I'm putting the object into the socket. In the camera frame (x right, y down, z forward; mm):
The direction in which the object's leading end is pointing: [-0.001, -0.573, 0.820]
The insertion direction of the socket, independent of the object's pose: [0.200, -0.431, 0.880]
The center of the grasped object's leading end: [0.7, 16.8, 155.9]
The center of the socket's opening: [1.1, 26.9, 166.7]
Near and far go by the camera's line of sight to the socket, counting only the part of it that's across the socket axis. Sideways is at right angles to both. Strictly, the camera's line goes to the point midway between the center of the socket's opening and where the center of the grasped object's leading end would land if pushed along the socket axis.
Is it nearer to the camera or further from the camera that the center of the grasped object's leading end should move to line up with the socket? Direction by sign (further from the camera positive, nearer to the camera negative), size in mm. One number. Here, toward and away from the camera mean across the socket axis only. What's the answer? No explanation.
13.5
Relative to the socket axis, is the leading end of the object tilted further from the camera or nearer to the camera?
Nearer
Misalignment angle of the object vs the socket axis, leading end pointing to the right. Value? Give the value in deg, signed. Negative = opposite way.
-13
